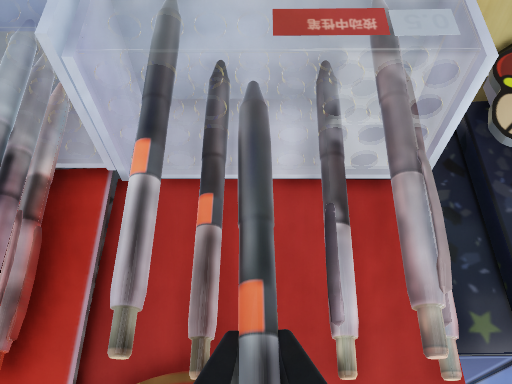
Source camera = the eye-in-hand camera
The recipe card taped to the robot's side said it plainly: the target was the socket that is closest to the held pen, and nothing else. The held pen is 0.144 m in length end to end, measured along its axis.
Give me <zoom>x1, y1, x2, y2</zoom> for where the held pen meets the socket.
<zoom>190, 30, 330, 170</zoom>
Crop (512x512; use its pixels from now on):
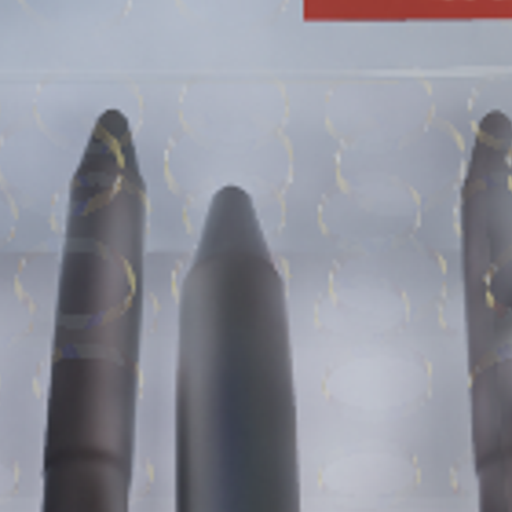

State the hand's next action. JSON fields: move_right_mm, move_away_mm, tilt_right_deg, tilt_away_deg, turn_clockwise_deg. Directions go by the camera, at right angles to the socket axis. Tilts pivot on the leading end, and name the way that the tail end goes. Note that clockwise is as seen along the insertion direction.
{"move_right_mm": -0.2, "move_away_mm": 1.7, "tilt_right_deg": -1, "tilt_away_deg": 0, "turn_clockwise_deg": 0}
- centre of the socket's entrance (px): (229,170)
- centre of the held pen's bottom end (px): (231,193)
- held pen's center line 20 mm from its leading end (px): (234,347)
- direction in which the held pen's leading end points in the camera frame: [-0.02, -0.84, 0.54]
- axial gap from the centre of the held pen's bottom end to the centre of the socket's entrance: 5 mm
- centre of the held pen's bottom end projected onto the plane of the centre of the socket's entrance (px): (231,157)
